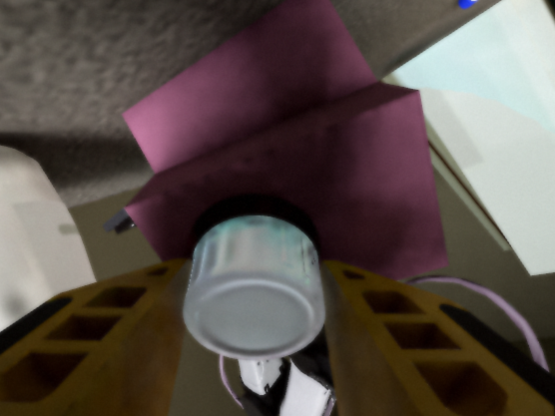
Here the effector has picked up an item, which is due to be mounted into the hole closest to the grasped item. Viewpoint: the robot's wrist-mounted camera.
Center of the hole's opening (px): [254, 253]
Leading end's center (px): [255, 265]
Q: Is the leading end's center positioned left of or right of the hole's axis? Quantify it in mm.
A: 0.6 mm right
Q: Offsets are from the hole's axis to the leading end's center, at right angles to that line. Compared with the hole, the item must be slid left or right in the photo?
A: Left
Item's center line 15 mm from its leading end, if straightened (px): [254, 297]
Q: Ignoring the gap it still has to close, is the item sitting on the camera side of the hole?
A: No
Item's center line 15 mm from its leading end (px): [254, 299]
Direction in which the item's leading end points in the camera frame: [0.01, -0.48, 0.88]
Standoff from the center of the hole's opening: 3.0 mm
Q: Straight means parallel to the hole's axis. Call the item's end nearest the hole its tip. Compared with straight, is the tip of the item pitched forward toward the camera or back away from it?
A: The tip is pitched forward toward the camera.
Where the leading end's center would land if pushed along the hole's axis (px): [255, 260]
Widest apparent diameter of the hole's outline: 134 px
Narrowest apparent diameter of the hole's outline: 107 px
